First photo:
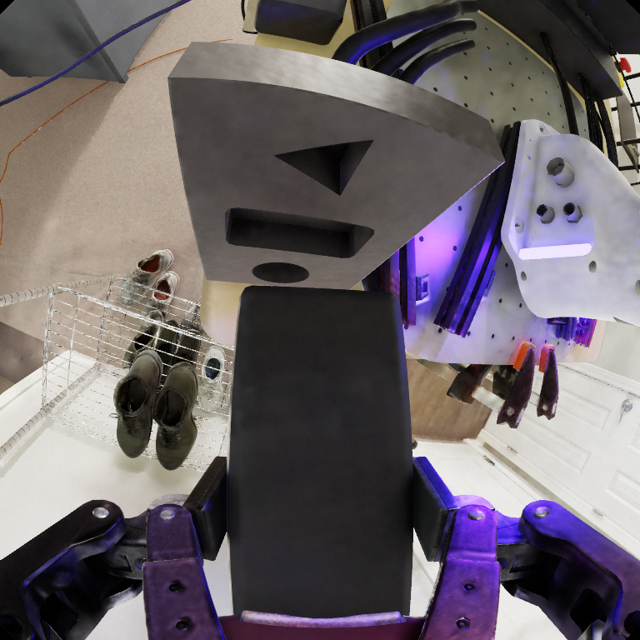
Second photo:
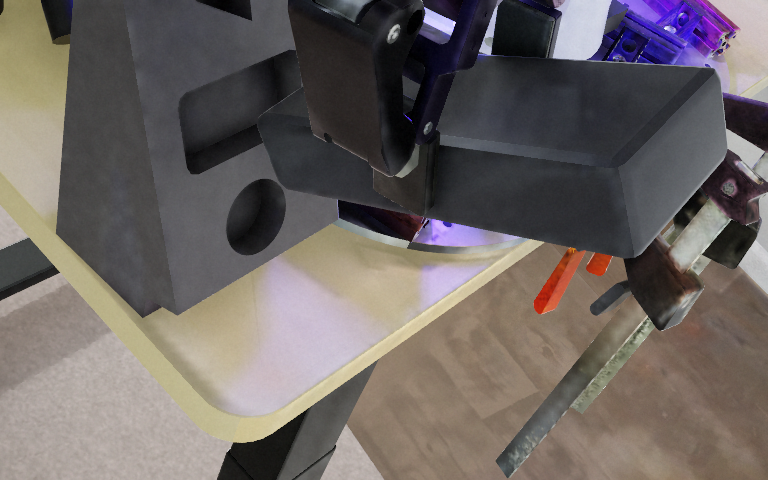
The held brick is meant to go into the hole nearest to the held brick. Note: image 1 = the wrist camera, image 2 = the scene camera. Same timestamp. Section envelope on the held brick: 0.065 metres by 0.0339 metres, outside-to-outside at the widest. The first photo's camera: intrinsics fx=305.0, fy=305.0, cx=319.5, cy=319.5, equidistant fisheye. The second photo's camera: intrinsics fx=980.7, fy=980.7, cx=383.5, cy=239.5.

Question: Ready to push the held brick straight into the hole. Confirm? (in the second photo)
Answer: Not yet. Swing the held brick's back end 8 deg down in the image and 7 deg away from the camera, pivoting on its leading end. Turn it 9 deg clockwise, as seen from its back end. Move the held brick 8.3 mm down in the image and 7.4 mm towards the camera. Then slide it straight in.
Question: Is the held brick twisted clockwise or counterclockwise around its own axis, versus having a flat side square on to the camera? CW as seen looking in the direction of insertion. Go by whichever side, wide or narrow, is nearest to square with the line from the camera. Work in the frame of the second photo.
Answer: counterclockwise
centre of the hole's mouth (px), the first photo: (296,235)
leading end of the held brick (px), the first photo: (318,302)
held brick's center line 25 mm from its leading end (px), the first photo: (318,358)
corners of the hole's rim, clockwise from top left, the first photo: (224,206), (379,229), (350,259), (225,244)
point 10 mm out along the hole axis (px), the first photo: (295,254)
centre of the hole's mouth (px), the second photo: (244,110)
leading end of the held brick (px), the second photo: (318,115)
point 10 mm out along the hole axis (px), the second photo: (261,116)
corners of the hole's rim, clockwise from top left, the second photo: (176,96), (298,45), (304,122), (188,179)
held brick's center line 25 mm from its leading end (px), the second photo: (361,121)
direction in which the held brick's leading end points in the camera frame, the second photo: [-0.73, -0.17, 0.67]
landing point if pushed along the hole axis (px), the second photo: (262,96)
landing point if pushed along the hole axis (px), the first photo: (320,236)
